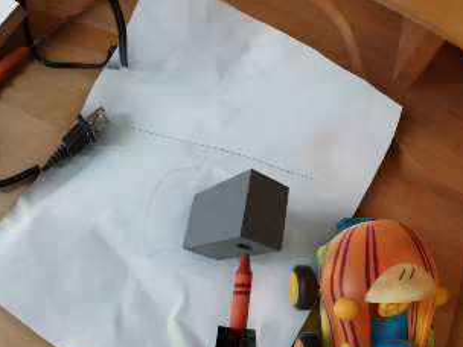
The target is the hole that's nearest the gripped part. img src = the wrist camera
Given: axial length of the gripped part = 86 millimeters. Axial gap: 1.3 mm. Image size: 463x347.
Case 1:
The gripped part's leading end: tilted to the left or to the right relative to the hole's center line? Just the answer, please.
Left
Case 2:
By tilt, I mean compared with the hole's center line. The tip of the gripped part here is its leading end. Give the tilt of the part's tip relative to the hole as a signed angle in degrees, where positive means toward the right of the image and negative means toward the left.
-3.7°
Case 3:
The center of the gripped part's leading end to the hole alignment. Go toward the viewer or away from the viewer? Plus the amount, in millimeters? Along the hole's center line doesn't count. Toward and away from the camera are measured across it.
Hard to tell from this view: probably between 10.0 mm toward and 3.0 mm away. I'd look again from closer, or from another side.
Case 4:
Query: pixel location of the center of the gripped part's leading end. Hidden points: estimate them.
[246, 253]
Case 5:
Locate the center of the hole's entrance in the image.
[246, 247]
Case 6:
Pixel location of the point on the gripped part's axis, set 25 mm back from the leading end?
[241, 298]
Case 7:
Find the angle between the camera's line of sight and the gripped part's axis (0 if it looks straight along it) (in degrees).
78.4°
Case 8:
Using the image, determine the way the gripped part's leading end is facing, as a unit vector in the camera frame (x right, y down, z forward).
[0.12, -0.93, 0.35]
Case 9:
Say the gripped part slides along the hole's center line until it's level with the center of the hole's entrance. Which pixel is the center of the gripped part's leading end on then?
[246, 251]
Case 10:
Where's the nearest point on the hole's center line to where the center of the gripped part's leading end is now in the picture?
[245, 249]
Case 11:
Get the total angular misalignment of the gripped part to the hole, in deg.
4.4°
